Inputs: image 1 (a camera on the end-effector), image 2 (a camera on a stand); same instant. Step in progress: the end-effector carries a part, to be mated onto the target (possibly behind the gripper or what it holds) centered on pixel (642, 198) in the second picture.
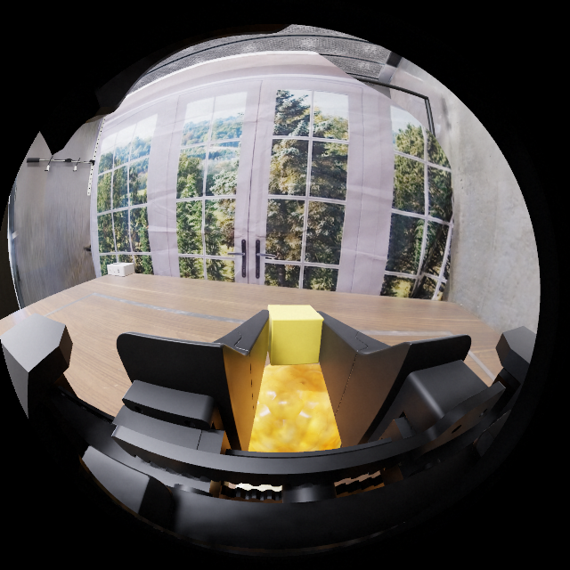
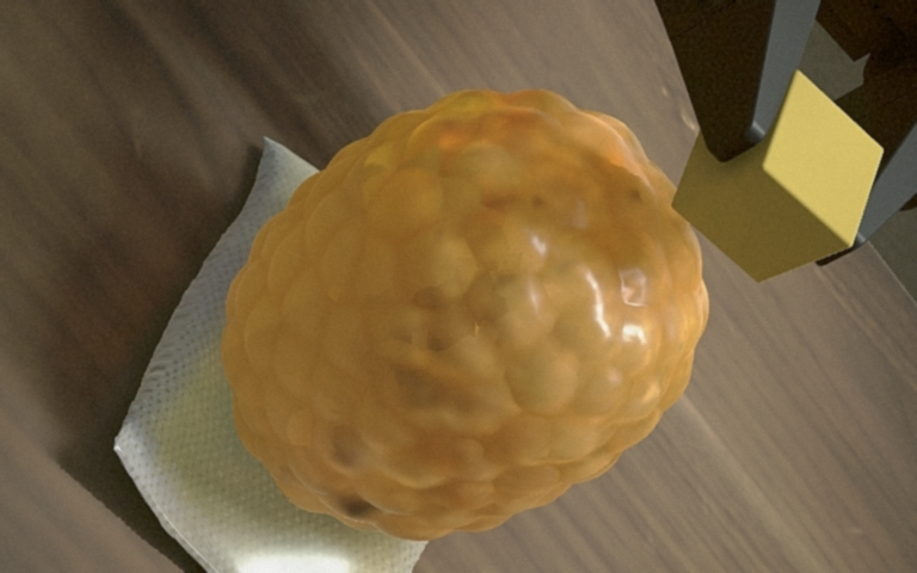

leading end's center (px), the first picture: x=290, y=353
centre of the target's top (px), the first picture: x=300, y=383
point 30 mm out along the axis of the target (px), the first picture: x=306, y=341
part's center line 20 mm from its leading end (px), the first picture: x=293, y=319
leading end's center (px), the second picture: x=731, y=197
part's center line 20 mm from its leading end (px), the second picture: x=807, y=164
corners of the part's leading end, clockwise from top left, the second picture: x=705, y=110, x=792, y=188, x=758, y=285, x=668, y=207
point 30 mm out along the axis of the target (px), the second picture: x=756, y=136
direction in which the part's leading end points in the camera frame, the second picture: [-0.62, 0.27, 0.74]
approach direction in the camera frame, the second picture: [-0.66, 0.36, 0.65]
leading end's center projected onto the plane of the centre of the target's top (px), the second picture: x=659, y=235
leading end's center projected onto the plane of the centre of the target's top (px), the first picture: x=288, y=378
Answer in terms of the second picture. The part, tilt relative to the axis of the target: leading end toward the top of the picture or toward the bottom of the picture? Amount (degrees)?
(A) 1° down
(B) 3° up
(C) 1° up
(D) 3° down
B
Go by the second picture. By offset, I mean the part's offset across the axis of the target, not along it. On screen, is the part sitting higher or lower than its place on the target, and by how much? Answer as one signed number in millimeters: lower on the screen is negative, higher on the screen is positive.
-8 mm
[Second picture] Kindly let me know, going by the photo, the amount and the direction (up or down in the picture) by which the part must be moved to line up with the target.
Up, 8 mm
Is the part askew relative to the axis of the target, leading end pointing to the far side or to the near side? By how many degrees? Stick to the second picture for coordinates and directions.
far side, 7°
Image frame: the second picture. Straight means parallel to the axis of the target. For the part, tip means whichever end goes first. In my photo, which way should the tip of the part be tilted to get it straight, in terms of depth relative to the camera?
Toward the camera
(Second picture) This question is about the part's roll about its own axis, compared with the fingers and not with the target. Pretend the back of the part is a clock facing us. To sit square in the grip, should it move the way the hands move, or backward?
It should move the way the hands move, 6°.
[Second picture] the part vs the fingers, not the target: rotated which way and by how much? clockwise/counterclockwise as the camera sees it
counterclockwise, 6°
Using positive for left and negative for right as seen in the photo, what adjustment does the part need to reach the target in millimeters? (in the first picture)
-7 mm
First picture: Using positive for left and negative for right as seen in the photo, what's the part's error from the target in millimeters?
+7 mm
